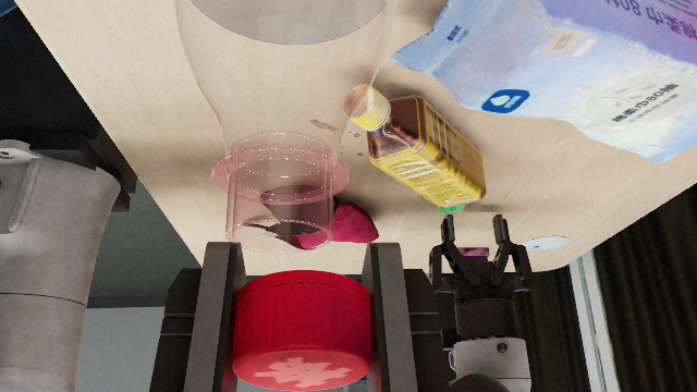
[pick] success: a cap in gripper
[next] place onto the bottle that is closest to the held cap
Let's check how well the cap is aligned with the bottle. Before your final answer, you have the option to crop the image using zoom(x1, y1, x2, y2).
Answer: zoom(130, 102, 420, 392)
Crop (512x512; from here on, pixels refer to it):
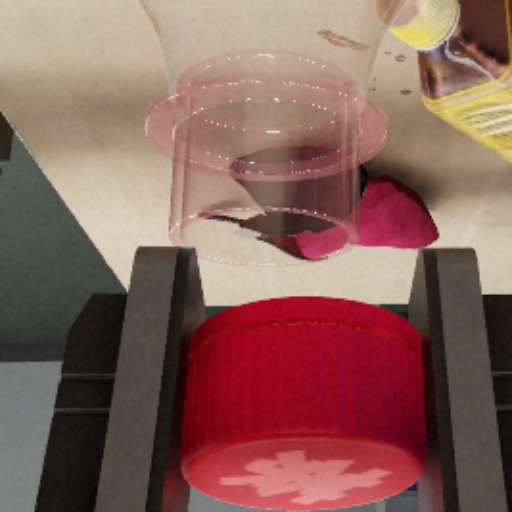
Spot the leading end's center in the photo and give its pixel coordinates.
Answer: x=306, y=349
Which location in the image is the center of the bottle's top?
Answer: x=265, y=240
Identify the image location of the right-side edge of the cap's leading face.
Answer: x=422, y=350
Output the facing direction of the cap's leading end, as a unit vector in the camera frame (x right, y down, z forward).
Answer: [-0.03, -0.82, 0.57]
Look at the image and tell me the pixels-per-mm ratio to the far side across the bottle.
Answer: 2.4
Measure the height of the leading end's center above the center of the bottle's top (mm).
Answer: 14
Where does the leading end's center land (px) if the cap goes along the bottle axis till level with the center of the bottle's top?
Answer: x=307, y=241
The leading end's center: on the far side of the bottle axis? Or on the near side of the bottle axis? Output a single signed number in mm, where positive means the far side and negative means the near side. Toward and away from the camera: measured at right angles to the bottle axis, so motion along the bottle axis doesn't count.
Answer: 0
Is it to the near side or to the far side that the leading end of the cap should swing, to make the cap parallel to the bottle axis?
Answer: Near side
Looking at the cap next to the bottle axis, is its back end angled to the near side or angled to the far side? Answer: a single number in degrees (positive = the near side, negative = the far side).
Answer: 13
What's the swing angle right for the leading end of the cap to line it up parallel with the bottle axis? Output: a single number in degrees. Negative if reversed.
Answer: -1
